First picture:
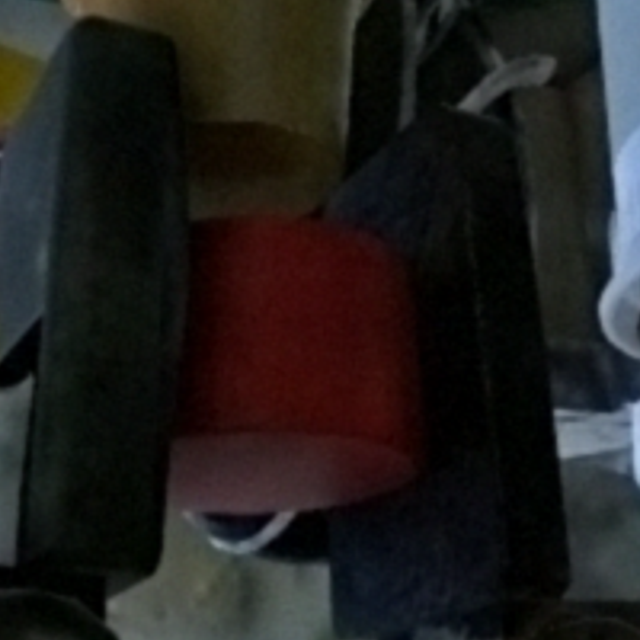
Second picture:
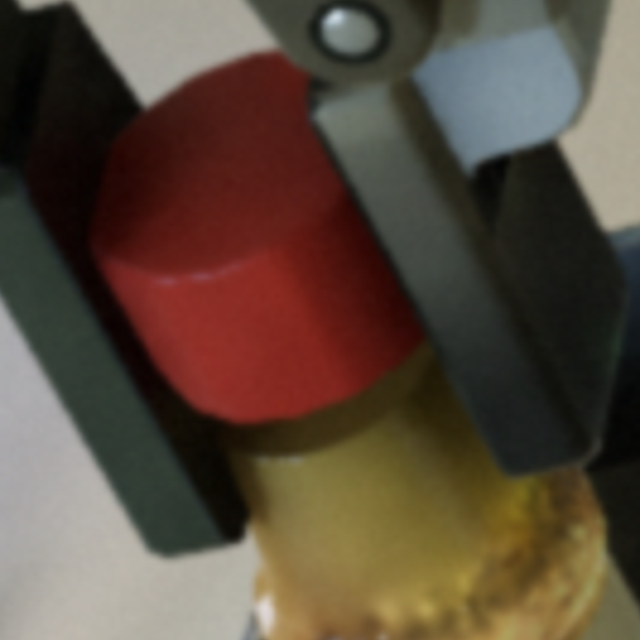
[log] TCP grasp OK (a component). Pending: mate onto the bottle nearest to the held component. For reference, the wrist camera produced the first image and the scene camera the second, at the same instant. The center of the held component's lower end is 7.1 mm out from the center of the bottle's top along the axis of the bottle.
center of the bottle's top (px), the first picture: [221, 181]
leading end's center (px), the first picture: [247, 284]
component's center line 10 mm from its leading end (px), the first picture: [249, 415]
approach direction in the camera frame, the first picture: [-0.02, -0.86, 0.51]
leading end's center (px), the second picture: [315, 306]
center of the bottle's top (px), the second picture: [322, 370]
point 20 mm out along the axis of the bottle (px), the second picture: [212, 170]
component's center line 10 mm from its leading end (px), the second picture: [258, 205]
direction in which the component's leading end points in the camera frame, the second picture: [0.39, 0.70, 0.60]
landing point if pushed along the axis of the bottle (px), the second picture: [353, 377]
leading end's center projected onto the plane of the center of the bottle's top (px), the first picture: [245, 196]
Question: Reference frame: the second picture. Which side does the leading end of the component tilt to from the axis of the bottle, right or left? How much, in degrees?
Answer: 0.3° right
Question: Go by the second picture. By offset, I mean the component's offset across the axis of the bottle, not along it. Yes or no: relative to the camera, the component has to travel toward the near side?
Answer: No
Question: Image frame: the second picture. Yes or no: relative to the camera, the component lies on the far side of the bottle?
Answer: No
